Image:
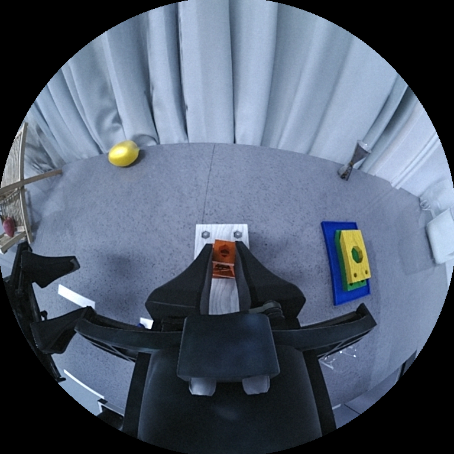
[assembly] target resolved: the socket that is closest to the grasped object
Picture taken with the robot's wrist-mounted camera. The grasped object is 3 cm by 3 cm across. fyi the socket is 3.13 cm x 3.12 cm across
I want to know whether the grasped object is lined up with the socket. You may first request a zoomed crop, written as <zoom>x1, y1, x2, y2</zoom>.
<zoom>180, 200, 280, 300</zoom>
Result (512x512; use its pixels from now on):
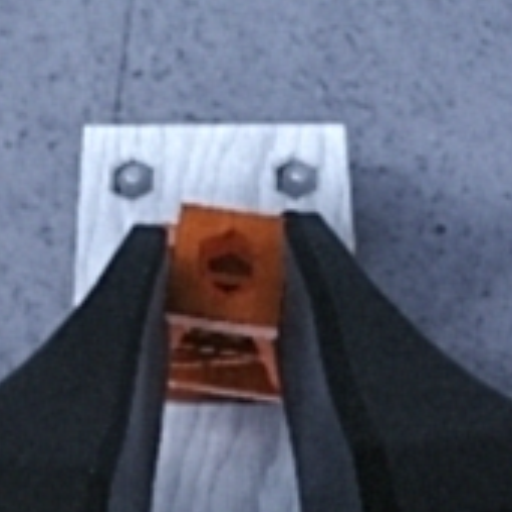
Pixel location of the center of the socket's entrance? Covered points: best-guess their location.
x=215, y=320
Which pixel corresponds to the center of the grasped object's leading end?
x=226, y=317
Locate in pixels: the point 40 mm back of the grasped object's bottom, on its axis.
x=229, y=265
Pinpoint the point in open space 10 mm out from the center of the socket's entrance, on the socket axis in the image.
x=215, y=309
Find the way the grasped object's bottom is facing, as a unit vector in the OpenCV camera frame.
[-0.03, 0.40, 0.92]
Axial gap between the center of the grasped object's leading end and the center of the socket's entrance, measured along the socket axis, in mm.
Unclear from nearly end-on: about 0 to 7 mm. A look from the side would settle it.
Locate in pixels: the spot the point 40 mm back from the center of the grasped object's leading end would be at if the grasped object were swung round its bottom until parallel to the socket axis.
x=229, y=260
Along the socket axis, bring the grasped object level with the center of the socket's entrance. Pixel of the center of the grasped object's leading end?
x=226, y=318
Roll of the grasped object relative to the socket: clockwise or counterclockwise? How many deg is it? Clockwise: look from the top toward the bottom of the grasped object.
clockwise, 9°
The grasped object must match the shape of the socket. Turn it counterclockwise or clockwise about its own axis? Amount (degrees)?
counterclockwise, 9°
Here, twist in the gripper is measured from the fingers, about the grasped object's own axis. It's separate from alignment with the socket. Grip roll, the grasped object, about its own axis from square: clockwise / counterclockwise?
clockwise
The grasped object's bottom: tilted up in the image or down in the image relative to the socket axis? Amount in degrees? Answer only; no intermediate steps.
up, 1°
